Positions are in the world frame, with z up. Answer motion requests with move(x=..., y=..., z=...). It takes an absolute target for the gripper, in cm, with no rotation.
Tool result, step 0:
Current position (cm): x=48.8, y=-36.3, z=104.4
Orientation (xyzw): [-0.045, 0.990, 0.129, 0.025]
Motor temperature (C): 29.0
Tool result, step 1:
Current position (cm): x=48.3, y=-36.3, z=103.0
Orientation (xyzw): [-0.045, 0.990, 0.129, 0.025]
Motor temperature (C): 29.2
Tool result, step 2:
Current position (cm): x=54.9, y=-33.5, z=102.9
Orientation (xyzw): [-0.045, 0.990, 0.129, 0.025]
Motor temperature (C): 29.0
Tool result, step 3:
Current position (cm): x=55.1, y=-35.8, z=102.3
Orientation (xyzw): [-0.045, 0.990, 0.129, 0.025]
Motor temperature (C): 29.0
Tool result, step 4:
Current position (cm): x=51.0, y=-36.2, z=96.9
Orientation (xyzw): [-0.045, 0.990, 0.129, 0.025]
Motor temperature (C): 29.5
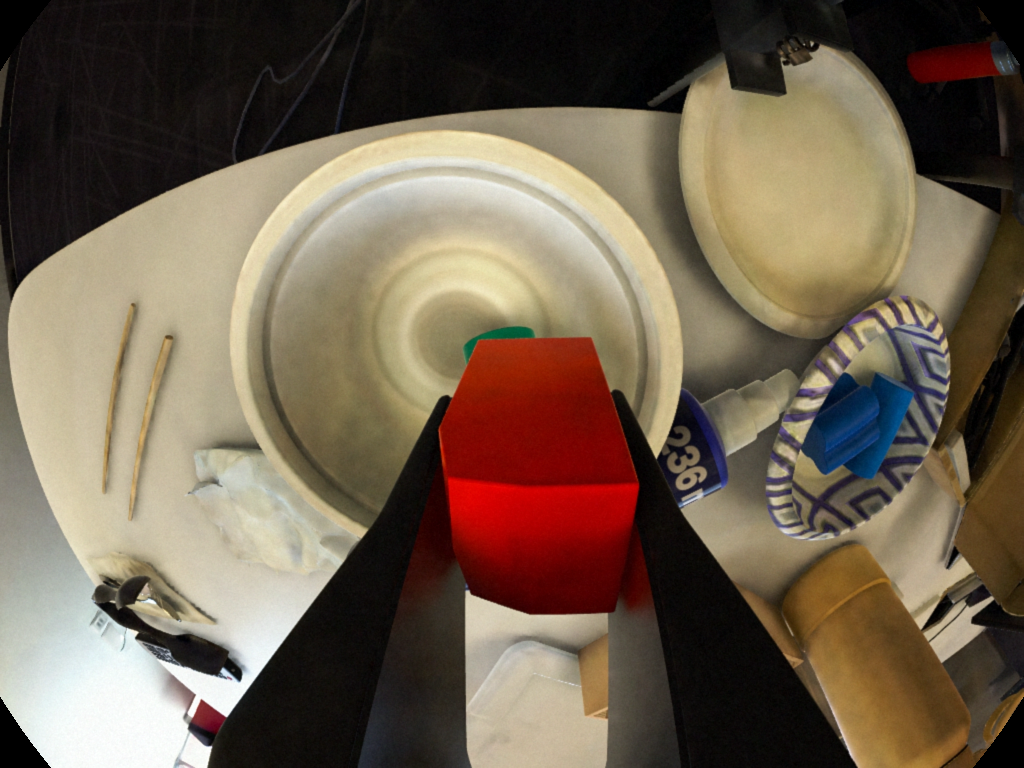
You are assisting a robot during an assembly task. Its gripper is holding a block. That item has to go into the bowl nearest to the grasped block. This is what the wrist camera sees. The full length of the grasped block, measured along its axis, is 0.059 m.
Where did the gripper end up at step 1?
x=48.3, y=-36.3, z=103.0

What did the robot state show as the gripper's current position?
x=51.0, y=-36.2, z=96.9

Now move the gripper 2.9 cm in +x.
move(x=53.9, y=-36.2, z=96.9)

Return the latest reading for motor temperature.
29.5 C
